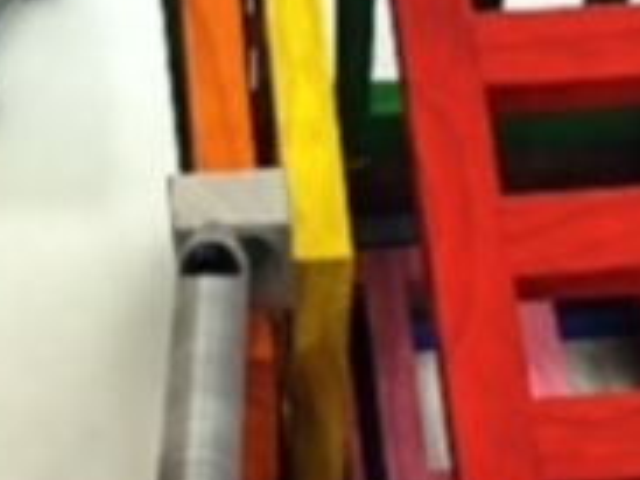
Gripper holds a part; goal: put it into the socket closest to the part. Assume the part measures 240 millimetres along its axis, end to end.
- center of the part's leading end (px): (215,237)
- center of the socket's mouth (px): (234,263)
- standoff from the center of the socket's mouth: 5 mm
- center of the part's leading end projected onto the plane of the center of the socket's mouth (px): (211,201)

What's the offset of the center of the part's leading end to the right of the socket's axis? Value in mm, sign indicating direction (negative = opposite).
-2

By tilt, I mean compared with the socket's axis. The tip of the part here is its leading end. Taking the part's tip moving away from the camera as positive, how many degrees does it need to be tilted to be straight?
-20.2°

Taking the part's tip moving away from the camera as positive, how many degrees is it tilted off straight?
20.2°

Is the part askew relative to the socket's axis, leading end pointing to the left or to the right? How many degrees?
4.7 degrees right

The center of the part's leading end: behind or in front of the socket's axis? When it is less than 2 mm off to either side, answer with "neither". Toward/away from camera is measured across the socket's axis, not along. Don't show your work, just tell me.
in front

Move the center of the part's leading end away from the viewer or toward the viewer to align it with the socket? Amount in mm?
12 mm away
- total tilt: 20.7 degrees
